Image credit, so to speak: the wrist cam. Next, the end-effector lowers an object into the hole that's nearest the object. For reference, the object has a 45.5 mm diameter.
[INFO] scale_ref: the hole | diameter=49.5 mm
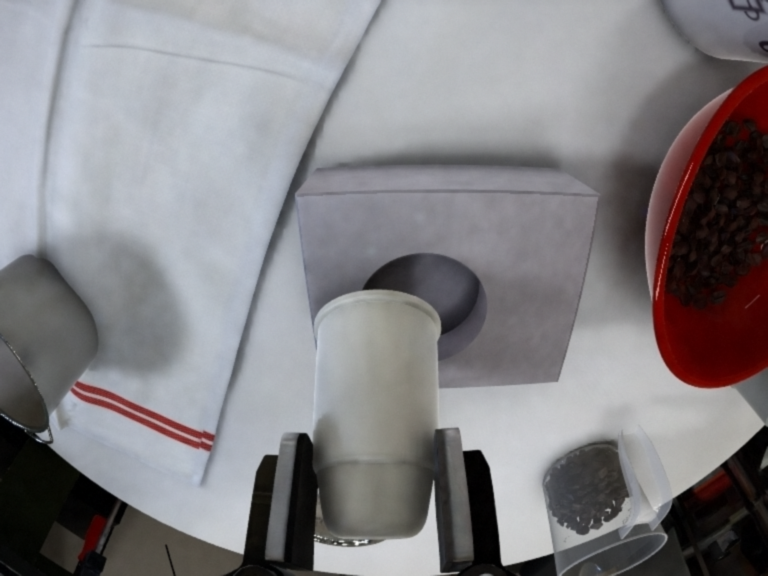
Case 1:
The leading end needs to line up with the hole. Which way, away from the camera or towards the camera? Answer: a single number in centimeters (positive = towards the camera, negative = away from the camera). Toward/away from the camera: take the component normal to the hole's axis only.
0.0
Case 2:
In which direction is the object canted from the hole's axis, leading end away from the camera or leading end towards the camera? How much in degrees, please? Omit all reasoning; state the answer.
towards, 22 degrees
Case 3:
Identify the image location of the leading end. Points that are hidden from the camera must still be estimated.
(377, 328)
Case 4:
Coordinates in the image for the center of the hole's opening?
(422, 313)
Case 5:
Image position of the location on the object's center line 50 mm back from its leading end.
(378, 466)
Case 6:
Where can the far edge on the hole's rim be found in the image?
(422, 363)
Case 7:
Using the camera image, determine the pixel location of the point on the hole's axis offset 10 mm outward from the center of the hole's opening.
(424, 328)
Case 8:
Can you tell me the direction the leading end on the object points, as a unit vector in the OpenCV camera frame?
[-0.01, -0.78, 0.63]
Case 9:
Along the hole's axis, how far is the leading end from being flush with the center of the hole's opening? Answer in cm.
0.9 cm
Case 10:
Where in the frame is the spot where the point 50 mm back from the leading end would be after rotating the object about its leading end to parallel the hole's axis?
(370, 437)
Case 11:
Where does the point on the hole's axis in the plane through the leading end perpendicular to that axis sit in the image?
(424, 326)
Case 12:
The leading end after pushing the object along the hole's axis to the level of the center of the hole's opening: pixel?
(378, 314)
